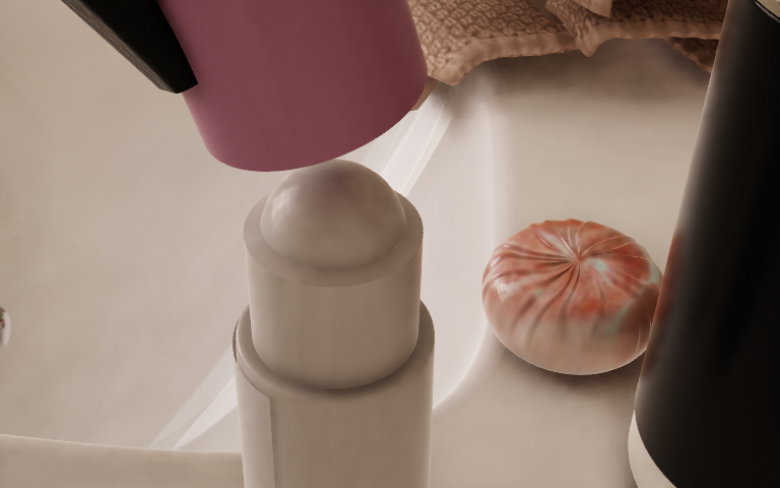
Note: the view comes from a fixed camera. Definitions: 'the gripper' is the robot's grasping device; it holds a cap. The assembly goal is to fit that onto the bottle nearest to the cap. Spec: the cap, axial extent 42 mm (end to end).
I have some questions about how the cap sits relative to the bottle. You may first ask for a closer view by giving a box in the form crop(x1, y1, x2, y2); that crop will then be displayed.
crop(170, 0, 490, 320)
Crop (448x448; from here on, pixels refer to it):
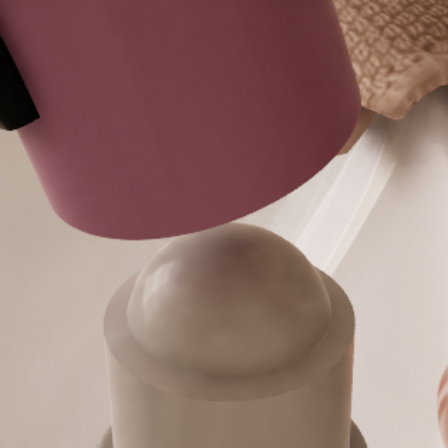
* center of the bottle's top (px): (228, 241)
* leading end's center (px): (202, 140)
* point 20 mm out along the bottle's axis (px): (225, 89)
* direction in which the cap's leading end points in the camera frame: [0.27, 0.75, 0.61]
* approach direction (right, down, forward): [-0.02, 0.78, 0.63]
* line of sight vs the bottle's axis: 55°
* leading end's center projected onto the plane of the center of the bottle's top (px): (205, 232)

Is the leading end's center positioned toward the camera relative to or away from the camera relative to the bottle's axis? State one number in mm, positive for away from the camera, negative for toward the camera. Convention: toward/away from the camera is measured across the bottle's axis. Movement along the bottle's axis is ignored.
+2.0

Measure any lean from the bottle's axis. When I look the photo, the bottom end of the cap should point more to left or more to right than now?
left

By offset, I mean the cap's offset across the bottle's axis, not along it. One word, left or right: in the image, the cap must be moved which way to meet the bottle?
right

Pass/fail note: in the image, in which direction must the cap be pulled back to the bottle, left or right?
Right
